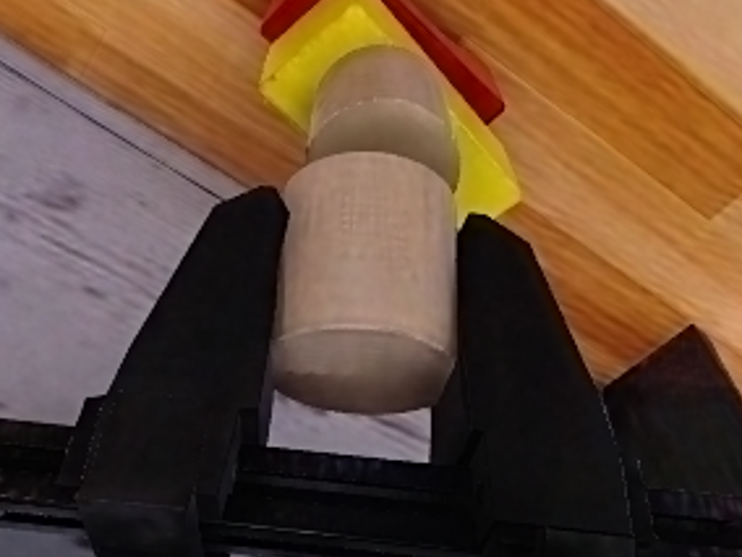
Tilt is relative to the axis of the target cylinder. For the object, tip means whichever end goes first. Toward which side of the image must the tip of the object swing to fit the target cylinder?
Left

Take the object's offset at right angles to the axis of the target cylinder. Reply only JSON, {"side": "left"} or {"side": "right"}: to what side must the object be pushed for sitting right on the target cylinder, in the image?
{"side": "right"}

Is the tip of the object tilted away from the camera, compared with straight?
No

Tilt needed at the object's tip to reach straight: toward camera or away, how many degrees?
Away, 21.0°

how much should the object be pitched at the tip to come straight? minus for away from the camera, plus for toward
-21.0°
